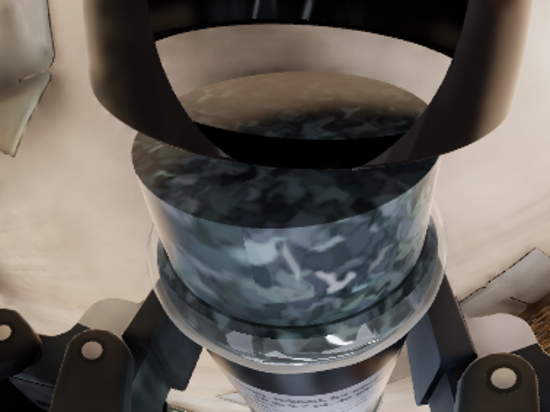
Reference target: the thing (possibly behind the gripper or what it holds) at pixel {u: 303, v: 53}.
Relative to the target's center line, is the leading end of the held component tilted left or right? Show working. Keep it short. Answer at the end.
Leading end at (285, 118)
50 mm back along its center line: (304, 314)
If it were straight, that would be at (282, 312)
The difference has a component of 22.1 px right
At about 4.51 px/mm, that's 22.1 / 4.51 = 4.9 mm
Its rear end leans asin(4.9 / 50) = 6° that way, so its leading end points left
=> left
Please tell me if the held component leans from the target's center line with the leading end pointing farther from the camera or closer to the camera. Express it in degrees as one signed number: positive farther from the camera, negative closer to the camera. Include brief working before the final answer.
Leading end at (285, 118)
50 mm back along its center line: (304, 314)
If it were straight, that would be at (282, 312)
The difference has a component of 1.3 px closer to the camera
At about 3.56 px/mm, that's 1.3 / 3.56 = 0.4 mm
Its rear end leans asin(0.4 / 50) = 0° that way
=> 0
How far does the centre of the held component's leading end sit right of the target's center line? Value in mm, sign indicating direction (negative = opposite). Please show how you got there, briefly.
Leading end at (285, 118), target at (303, 53)
Gap along the axis ≈ 9.1 mm
Pushed straight in, it lands at (288, 52)
Its miss has a component of 15.4 px left
Scale that way ≈ 8.01 px/mm
Offset = 15.4 / 8.01 = 1.9 mm
=> -1.9
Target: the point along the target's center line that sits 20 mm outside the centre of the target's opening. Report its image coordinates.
(296, 184)
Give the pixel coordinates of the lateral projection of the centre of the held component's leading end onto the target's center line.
(299, 119)
